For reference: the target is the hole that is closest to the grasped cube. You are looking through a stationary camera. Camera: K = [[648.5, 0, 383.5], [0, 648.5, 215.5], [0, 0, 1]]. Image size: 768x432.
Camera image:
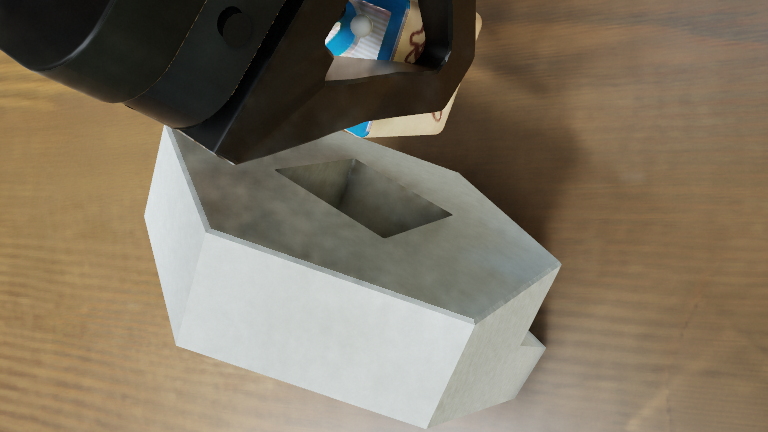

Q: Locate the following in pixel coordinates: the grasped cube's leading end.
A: (357, 113)
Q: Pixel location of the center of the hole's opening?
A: (367, 193)
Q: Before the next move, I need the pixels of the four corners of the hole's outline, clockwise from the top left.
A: (273, 169), (354, 158), (453, 215), (384, 238)
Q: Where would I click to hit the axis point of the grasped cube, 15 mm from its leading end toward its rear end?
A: (376, 51)
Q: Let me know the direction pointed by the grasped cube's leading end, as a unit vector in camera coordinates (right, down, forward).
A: [-0.31, 0.87, 0.37]
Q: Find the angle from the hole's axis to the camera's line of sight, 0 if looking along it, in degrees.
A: 69
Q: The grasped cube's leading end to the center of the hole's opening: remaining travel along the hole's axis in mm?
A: 14.4 mm
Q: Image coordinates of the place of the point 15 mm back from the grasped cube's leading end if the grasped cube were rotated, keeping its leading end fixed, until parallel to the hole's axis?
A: (377, 51)
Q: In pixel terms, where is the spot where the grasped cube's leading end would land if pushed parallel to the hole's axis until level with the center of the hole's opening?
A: (338, 168)
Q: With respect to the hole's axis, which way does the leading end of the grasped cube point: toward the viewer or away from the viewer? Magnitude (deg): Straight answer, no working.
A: 0°
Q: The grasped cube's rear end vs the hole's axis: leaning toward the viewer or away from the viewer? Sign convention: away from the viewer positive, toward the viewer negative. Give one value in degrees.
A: 0
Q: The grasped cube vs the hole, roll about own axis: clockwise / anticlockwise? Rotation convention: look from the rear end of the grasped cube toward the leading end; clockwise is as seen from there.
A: Clockwise
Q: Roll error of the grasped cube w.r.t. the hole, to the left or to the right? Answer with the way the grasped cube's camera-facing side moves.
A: Left
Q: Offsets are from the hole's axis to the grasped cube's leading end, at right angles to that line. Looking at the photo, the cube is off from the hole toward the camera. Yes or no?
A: No
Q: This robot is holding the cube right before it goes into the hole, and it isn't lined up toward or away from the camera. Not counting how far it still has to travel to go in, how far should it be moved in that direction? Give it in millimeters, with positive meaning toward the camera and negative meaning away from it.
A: +9.5 mm
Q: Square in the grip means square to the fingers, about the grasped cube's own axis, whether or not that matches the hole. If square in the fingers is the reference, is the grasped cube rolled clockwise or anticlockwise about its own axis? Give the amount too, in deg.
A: 0°
